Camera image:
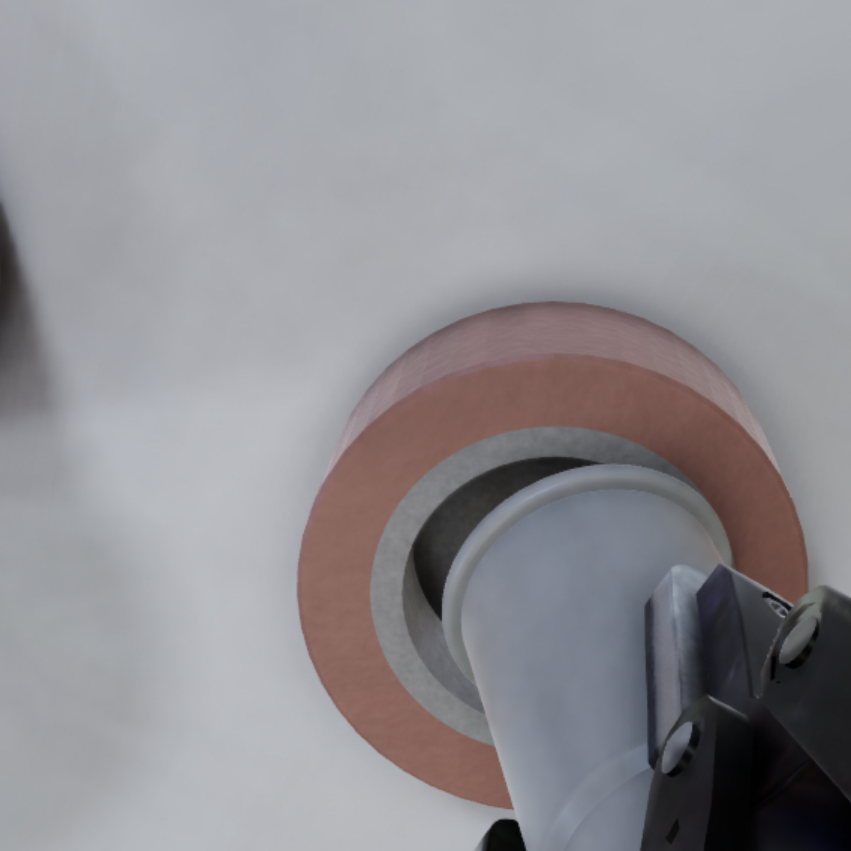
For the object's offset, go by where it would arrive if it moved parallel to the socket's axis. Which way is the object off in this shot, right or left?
It's off to the right.
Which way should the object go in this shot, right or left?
It should go left.
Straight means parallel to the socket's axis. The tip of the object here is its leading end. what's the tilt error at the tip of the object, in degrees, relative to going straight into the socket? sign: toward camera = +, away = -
+10.0°
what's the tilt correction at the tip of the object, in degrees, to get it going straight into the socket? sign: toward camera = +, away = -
-10.0°
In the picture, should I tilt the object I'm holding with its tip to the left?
No
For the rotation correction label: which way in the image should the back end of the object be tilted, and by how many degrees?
Left, 12.6°
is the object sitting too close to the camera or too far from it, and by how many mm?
too close to the camera, 6 mm
